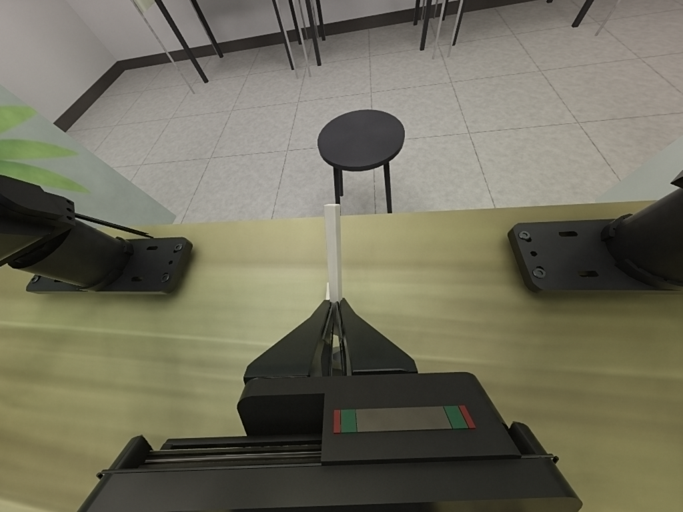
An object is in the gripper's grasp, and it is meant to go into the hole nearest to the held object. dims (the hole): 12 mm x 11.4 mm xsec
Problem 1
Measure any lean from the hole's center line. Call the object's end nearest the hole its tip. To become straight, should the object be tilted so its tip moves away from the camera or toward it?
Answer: It should be tilted so its tip moves toward the camera.
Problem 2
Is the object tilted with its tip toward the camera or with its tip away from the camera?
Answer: It's tilted 13° with its tip away from the camera.
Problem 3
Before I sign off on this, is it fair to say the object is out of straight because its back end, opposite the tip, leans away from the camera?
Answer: No
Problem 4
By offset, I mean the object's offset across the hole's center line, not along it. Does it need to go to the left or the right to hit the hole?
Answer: right
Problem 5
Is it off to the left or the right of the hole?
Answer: left
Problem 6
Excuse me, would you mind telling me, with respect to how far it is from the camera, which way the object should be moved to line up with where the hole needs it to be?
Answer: Nearer the camera
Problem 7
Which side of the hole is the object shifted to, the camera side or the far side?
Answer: The far side, 11 mm.
